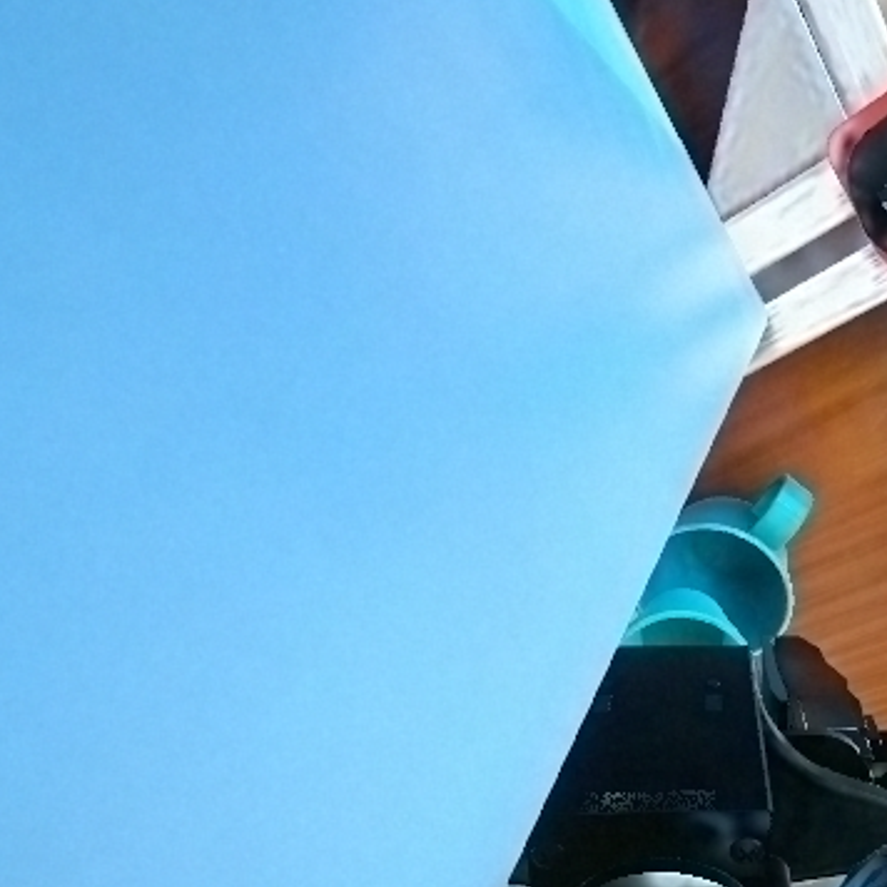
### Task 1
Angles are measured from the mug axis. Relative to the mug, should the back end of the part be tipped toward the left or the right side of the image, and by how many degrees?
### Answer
Toward the left side, 5 degrees

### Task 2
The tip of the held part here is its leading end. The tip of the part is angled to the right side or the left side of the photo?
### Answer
It is angled to the left side.

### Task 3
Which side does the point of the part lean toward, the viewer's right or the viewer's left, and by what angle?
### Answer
The viewer's left, 5°

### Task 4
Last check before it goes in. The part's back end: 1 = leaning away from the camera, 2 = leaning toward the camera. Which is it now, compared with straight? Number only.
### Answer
2

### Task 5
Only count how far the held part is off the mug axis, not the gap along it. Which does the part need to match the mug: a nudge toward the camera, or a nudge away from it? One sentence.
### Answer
It needs a nudge toward the camera.

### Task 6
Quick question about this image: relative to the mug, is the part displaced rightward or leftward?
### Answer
It's displaced leftward.

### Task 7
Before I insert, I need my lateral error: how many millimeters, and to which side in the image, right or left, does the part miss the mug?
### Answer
5.3 mm, left

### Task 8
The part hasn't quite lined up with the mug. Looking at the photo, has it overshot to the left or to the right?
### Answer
It has overshot to the left.
